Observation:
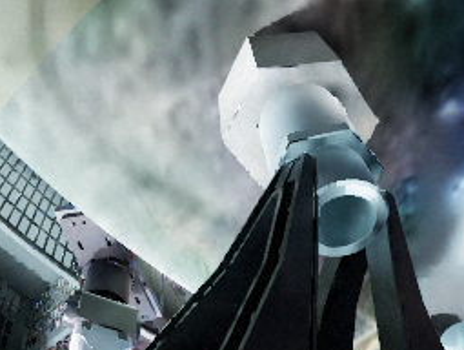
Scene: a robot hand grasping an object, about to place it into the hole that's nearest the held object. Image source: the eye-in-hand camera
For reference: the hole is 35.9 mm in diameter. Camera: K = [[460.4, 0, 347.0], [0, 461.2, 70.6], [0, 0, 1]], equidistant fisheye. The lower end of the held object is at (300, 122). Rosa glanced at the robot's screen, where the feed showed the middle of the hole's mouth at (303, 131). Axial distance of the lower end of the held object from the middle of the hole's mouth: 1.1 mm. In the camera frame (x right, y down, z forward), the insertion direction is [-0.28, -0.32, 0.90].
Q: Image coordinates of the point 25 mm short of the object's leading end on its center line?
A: (314, 155)

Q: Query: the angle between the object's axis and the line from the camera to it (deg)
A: 28

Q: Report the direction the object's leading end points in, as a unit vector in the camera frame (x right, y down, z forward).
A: [-0.27, -0.33, 0.90]

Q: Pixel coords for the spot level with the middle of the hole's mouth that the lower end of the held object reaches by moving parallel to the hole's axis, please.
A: (300, 120)

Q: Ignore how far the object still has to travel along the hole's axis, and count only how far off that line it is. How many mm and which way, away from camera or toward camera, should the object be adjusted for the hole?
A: 4.7 mm away from the camera.

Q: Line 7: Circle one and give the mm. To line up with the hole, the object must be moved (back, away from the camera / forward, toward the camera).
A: Back, away from the camera, 4.7 mm
